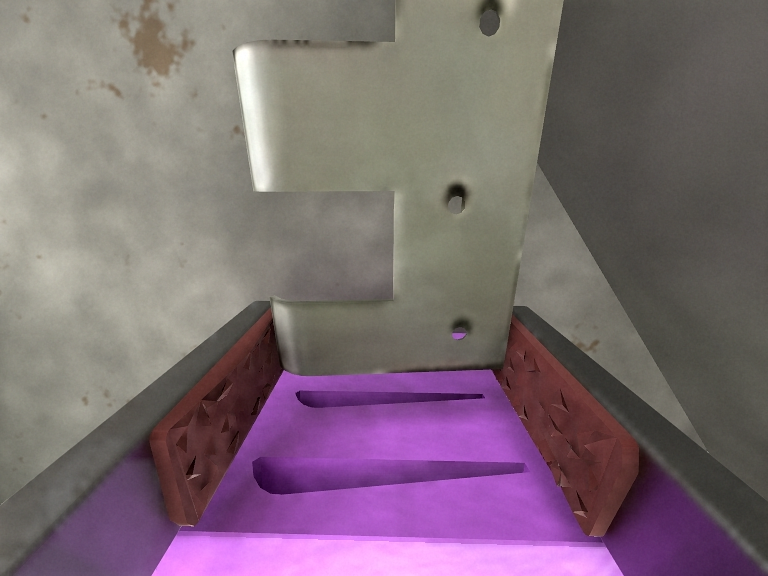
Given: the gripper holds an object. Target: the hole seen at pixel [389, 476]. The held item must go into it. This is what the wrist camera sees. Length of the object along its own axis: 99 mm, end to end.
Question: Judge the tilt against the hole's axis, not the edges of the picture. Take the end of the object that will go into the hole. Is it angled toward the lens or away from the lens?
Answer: Away from the lens

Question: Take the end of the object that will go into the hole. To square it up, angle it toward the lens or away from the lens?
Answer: Toward the lens

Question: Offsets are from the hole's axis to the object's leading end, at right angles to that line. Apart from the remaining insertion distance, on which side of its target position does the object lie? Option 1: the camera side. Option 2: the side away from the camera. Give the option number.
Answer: 2

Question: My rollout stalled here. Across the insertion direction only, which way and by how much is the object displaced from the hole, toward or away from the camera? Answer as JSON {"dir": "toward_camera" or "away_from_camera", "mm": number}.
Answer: {"dir": "away_from_camera", "mm": 12.6}
